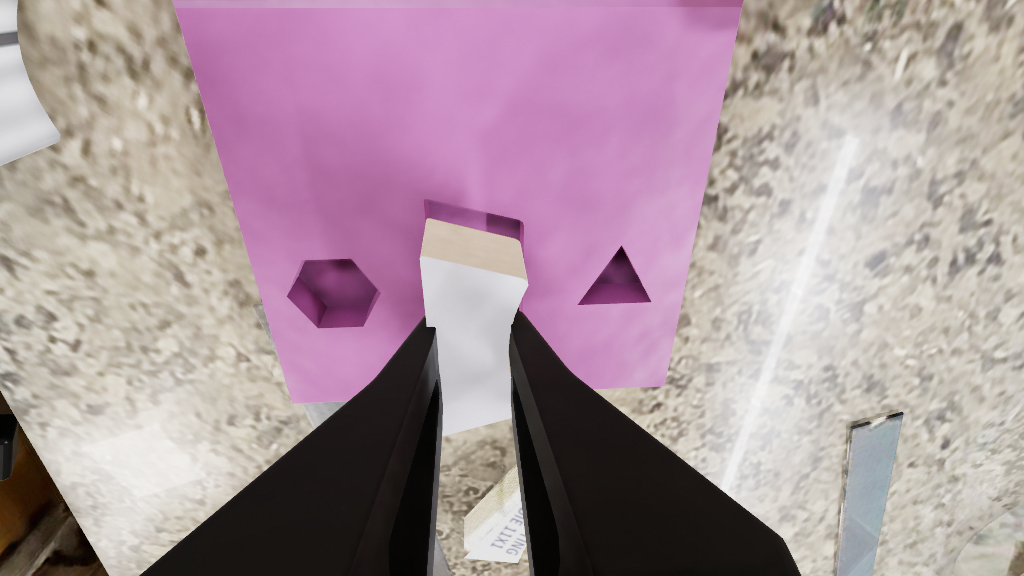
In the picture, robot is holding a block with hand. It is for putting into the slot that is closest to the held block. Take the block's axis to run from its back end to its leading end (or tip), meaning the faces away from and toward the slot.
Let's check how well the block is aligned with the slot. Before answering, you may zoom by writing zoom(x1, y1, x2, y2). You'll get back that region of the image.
zoom(330, 80, 670, 420)
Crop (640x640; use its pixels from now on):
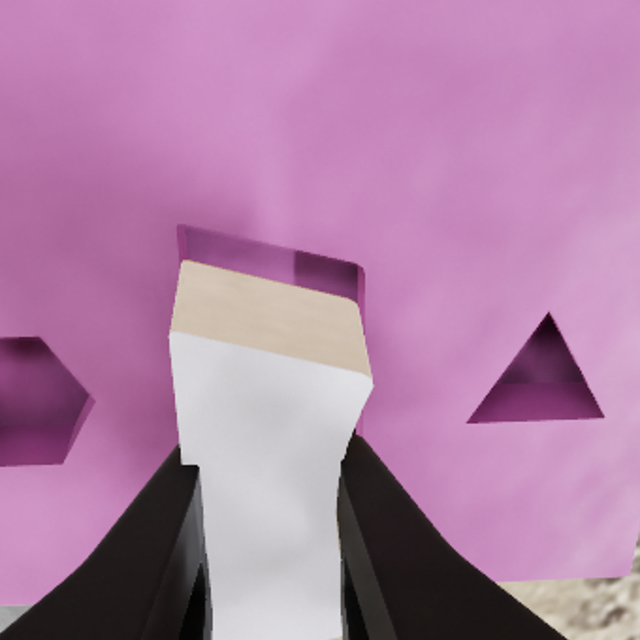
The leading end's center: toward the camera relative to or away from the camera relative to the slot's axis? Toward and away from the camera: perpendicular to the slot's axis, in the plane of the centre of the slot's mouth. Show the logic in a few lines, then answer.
Leading end at (277, 430), slot at (278, 395)
Gap along the axis ≈ 12.2 mm
Pushed straight in, it lands at (276, 381)
Its miss has a component of 13.1 px toward the camera
Scale that way ≈ 6.09 px/mm
Offset = 13.1 / 6.09 = 2.2 mm
Final answer: toward
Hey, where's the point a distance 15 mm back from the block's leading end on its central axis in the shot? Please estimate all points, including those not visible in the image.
(279, 501)
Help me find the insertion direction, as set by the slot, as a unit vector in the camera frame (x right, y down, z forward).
[-0.07, -0.52, 0.85]
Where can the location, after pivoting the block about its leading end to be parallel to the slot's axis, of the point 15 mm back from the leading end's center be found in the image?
(279, 501)
